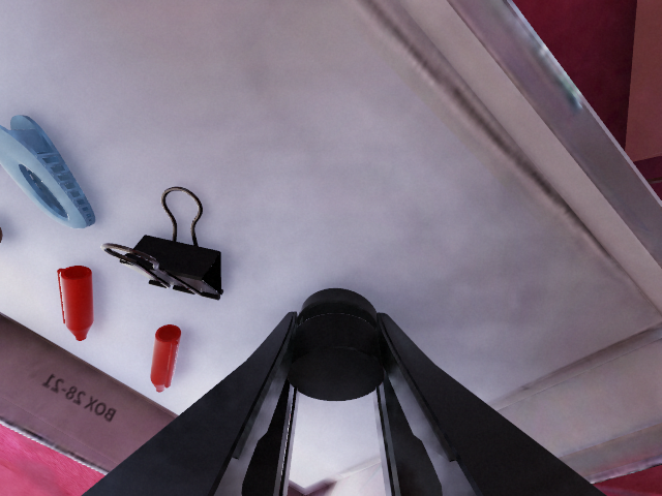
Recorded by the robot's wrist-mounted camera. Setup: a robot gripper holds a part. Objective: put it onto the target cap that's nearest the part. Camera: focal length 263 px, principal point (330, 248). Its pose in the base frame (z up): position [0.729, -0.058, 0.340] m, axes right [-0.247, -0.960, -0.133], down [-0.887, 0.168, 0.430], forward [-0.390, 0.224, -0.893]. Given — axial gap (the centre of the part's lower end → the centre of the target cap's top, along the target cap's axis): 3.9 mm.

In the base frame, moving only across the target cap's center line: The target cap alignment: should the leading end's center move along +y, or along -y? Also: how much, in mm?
0 mm
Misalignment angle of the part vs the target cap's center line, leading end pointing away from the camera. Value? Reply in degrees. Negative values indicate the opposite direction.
-8
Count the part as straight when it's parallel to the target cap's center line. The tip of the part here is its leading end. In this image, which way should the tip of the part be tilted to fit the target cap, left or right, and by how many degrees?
Right, 8 degrees
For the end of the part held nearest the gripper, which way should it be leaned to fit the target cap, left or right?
left
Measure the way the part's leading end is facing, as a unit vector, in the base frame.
[0.18, 0.09, -0.98]
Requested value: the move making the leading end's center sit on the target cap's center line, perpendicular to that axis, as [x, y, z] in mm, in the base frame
[0.3, 0.0, 0.0]
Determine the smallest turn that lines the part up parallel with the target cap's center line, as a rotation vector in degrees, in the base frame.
[-5, 10, 0]
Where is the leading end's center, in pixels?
(335, 342)
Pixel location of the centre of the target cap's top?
(336, 334)
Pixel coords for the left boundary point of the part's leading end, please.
(291, 339)
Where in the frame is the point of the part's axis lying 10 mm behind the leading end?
(335, 368)
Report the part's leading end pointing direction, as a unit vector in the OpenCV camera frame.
[0.00, -0.56, 0.83]
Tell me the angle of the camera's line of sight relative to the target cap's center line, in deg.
44
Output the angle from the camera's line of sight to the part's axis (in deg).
54
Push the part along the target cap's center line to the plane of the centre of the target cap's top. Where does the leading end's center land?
(336, 334)
